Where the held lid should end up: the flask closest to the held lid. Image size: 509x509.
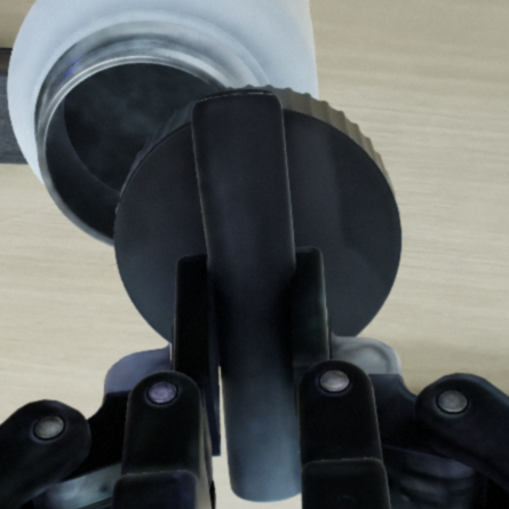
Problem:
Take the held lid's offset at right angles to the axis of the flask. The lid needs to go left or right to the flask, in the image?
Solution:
Left

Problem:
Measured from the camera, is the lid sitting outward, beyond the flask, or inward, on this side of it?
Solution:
Outward

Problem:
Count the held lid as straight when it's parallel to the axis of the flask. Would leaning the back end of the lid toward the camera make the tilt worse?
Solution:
Yes

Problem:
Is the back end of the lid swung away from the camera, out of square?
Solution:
No
